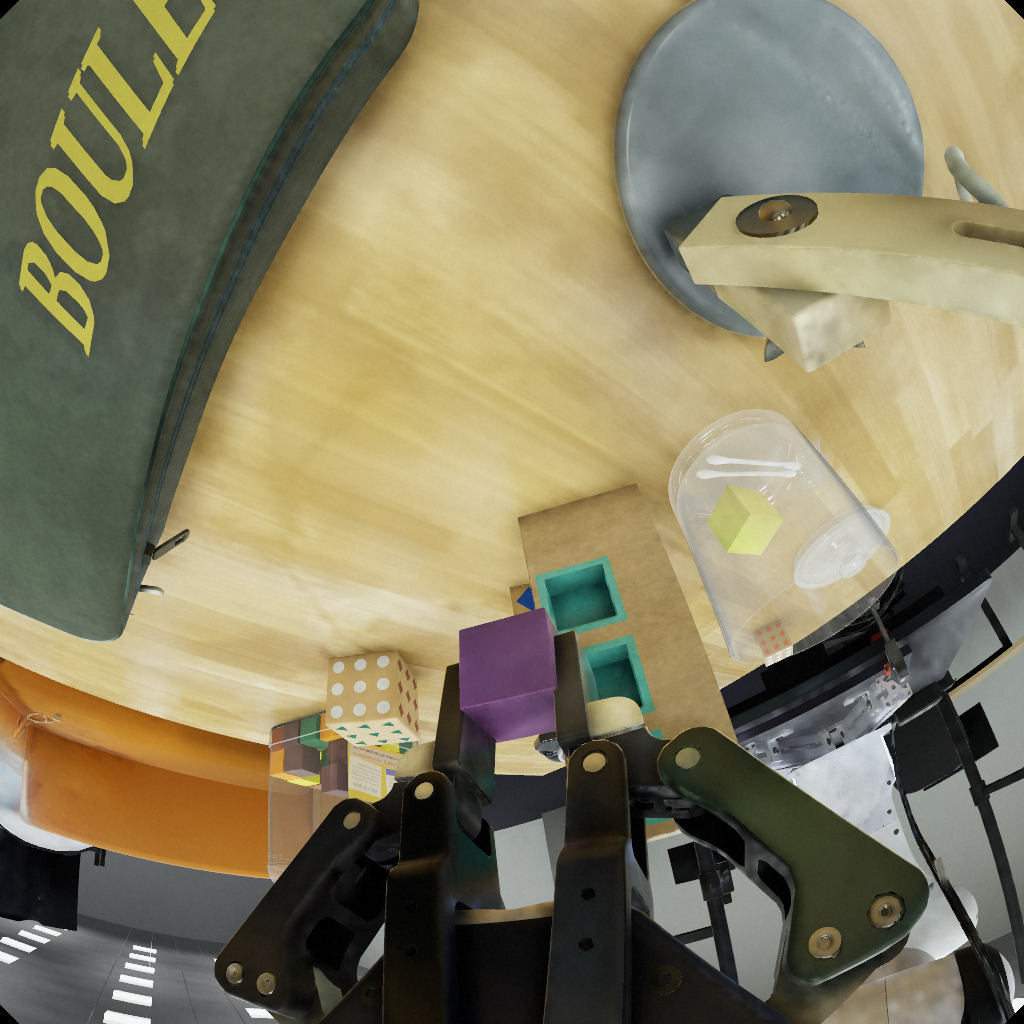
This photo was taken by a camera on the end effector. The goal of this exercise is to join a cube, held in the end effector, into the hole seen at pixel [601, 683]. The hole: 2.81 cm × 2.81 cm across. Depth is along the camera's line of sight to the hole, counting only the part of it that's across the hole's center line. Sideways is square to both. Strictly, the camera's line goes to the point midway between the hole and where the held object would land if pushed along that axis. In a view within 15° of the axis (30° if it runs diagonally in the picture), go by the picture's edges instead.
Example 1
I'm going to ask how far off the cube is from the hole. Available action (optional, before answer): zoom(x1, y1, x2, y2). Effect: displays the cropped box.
zoom(420, 580, 720, 880)
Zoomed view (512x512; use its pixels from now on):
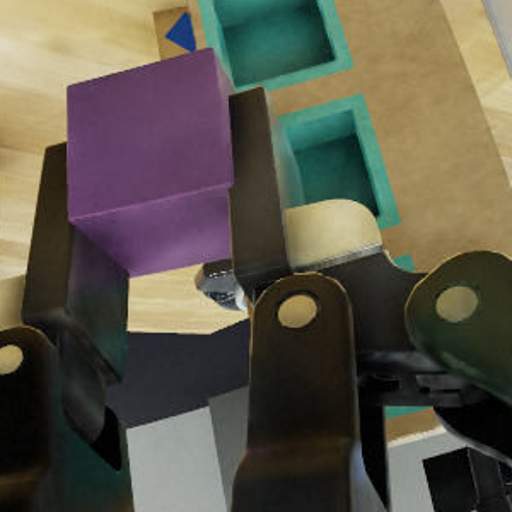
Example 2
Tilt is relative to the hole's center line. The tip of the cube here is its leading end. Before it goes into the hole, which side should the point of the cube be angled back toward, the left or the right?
It should be angled back toward the left.
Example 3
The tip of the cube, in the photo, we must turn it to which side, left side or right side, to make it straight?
left
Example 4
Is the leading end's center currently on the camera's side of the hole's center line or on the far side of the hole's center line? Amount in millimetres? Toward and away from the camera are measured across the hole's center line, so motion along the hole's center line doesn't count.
camera's side, 13.1 mm
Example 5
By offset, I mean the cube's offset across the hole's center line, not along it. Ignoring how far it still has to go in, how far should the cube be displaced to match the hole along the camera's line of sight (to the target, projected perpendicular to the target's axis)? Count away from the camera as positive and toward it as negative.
+13.1 mm
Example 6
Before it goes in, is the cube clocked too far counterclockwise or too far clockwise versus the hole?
clockwise
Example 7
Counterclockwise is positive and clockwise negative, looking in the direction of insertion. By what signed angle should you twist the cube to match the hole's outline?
+2°
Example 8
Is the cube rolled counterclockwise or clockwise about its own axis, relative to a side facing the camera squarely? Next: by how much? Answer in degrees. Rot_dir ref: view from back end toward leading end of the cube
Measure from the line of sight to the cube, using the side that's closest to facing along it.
clockwise, 26°
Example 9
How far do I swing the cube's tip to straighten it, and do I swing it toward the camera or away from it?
7°, away from the camera
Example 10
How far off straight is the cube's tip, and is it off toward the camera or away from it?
7°, toward the camera
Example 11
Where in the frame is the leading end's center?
(193, 200)
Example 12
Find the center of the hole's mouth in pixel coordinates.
(309, 176)
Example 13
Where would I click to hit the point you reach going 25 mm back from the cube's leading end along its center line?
(143, 132)
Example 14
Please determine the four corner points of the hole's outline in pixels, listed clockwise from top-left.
(240, 139), (352, 108), (383, 214), (262, 246)
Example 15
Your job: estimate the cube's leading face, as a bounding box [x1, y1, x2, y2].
[122, 123, 274, 279]
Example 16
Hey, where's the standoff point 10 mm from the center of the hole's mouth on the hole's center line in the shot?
(304, 160)
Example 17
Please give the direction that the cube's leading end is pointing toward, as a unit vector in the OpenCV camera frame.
[0.34, 0.70, 0.63]
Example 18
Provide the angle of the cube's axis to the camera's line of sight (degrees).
31°
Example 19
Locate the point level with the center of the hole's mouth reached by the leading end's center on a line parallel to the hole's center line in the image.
(242, 267)
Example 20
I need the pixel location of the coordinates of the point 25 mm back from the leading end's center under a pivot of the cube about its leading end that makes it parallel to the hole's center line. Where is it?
(155, 146)
